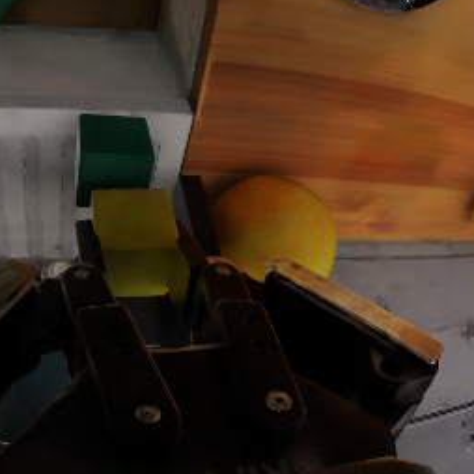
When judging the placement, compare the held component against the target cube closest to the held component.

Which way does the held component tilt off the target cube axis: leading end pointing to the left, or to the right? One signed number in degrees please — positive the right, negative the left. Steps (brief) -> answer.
Leading end at x=126, y=214
20 mm back along its center line: x=132, y=254
If it were straight, that would be at x=130, y=254
The difference has a component of 1.5 px to the right
At about 2.72 px/mm, that's 1.5 / 2.72 = 0.6 mm
Its rear end leans asin(0.6 / 20) = 2° that way, so its leading end points to the left
So: -2
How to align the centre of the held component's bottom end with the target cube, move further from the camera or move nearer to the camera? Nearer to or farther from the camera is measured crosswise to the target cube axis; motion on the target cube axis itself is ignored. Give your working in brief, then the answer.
Leading end at x=126, y=214, target cube at x=114, y=185
Gap along the axis ≈ 10.8 mm
Pushed straight on, it lands at x=124, y=195
Its miss has a component of 11.2 px further from the camera
Scale that way ≈ 1.77 px/mm
Offset = 11.2 / 1.77 = 6.3 mm
So: nearer
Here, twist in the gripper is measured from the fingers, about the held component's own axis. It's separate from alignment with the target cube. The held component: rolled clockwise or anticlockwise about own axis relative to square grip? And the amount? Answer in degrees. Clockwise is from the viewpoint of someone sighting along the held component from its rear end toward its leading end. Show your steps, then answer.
Across its leading end, its midline runs from x=89, y=215 to x=162, y=214
Square in the fingers, that would run from x=89, y=214 to x=162, y=214
So it's rolled about 1° anticlockwise
So: anticlockwise, 1°
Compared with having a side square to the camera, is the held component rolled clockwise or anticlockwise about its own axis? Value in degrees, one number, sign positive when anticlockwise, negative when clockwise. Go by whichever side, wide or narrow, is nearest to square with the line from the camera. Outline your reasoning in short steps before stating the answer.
Across its leading end, its midline runs from x=89, y=215 to x=162, y=214
Square to the camera, that would run from x=90, y=220 to x=162, y=208
So it's rolled about 12° clockwise
So: -12
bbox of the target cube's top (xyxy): [75, 155, 157, 211]
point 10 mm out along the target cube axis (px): x=116, y=203
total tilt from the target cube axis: 2°
